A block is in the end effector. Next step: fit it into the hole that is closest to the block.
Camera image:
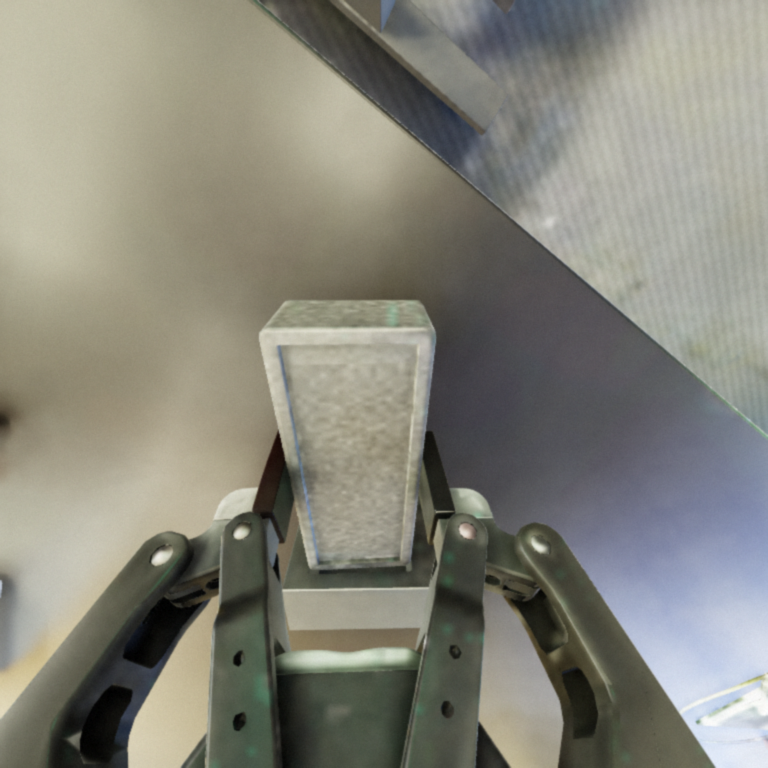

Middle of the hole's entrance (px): (361, 544)
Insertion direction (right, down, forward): [-0.01, 0.90, 0.44]
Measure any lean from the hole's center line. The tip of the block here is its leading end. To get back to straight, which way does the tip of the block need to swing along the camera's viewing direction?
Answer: Toward the camera
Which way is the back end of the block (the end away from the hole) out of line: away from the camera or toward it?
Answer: Toward it
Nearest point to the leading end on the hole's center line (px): (361, 541)
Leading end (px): (361, 541)
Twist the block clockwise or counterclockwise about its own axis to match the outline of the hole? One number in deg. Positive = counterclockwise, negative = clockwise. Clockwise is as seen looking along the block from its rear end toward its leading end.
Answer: -1
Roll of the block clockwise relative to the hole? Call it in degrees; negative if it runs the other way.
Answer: -1
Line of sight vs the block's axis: 31°
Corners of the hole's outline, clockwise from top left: (317, 521), (407, 520), (412, 572), (306, 574)
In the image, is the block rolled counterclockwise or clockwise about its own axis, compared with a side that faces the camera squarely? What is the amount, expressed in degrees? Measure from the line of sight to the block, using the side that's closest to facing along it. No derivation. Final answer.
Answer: Clockwise, 3°
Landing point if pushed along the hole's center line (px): (361, 545)
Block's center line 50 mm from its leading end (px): (358, 477)
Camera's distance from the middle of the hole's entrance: 18.6 cm
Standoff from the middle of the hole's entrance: 2.7 mm
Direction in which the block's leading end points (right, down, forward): [-0.02, 0.85, 0.53]
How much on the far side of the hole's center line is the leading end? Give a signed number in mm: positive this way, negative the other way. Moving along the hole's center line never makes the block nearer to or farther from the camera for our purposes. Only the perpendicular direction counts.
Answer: -0.2
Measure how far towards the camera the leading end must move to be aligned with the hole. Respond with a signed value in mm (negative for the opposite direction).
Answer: -0.2
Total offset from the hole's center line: 0.2 mm
